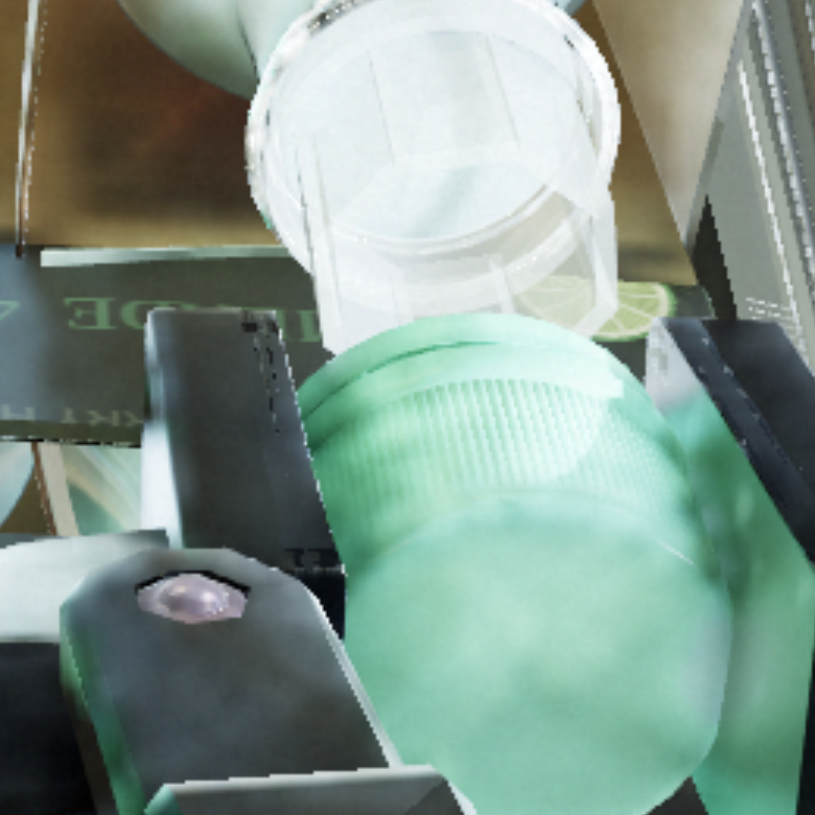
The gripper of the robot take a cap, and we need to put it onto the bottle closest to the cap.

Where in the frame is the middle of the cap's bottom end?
[460, 490]

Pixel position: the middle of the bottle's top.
[467, 277]

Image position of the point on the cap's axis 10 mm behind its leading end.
[486, 592]

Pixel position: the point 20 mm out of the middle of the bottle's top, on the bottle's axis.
[513, 456]

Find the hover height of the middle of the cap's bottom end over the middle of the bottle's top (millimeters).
21.6 mm

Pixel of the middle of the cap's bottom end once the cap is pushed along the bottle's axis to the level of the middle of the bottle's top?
[415, 293]

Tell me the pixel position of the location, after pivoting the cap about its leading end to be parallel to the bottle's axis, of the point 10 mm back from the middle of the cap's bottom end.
[484, 597]

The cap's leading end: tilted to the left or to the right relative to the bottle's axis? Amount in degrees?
left, 1.0°

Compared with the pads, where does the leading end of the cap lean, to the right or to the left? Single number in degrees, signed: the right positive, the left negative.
-0.2

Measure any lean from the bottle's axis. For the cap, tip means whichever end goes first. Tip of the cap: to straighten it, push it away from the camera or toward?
Toward

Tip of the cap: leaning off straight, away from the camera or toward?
Away

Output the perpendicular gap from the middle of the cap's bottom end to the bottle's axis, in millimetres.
3.5 mm
